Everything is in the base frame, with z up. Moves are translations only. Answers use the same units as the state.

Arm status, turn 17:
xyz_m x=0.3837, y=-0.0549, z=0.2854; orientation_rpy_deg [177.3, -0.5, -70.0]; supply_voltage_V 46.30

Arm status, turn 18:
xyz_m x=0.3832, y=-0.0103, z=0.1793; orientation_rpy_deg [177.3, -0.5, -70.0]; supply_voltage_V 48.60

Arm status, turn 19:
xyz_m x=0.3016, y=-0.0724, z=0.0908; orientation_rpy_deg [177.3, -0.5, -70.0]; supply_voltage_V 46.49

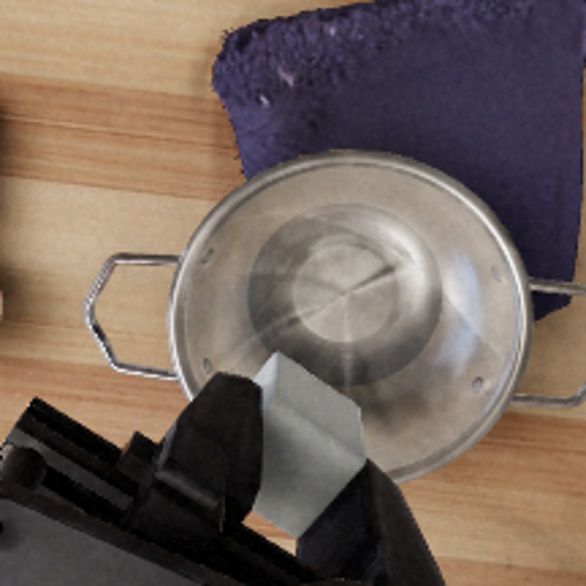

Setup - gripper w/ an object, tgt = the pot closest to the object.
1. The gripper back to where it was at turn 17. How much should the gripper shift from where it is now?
x=0.0821, y=0.0175, z=0.1946

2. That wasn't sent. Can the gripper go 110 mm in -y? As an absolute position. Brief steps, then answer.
Now at x=0.3016, y=-0.0724, z=0.0908
Move by x=0.0000, y=-0.1100, z=0.0000
x: 0.3016 + 0.0000 = 0.3016
y: -0.0724 - 0.1100 = -0.1824
z: 0.0908 + 0.0000 = 0.0908
So: x=0.3016, y=-0.1824, z=0.0908
